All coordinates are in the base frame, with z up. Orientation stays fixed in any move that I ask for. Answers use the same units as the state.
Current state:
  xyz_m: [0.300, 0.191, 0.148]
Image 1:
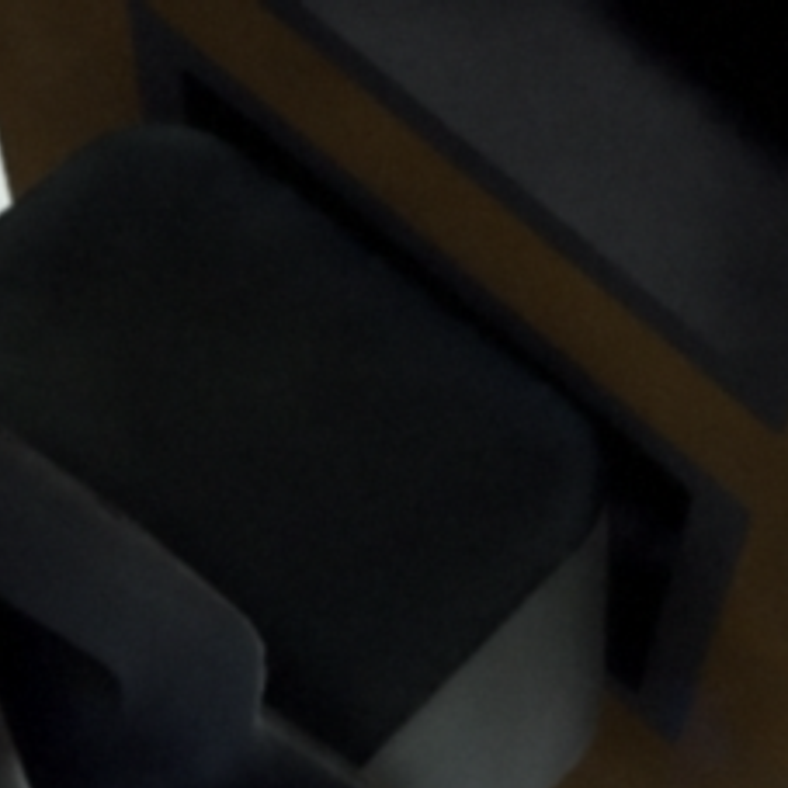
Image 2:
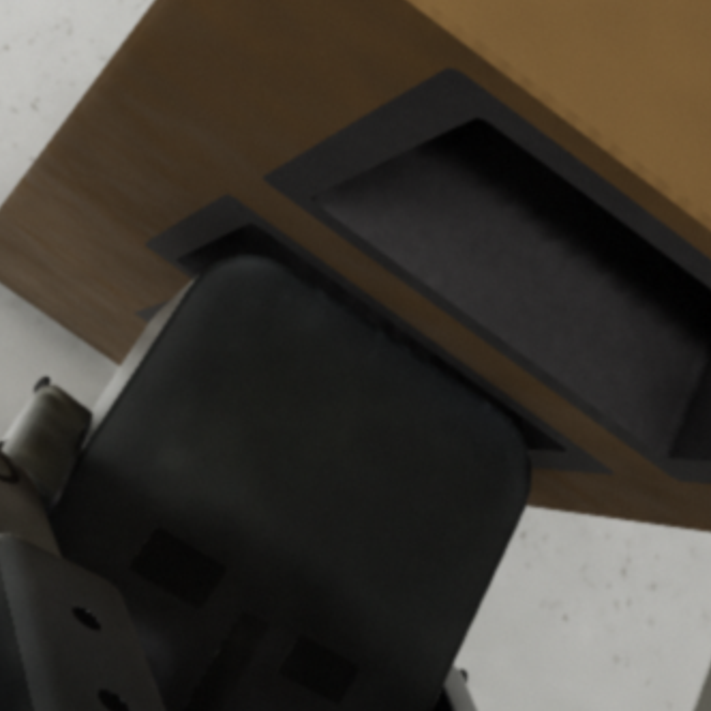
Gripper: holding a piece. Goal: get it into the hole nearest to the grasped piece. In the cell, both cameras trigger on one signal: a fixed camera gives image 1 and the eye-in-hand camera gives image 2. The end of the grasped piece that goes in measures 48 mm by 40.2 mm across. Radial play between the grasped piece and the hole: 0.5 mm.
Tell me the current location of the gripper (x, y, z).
[0.300, 0.191, 0.148]
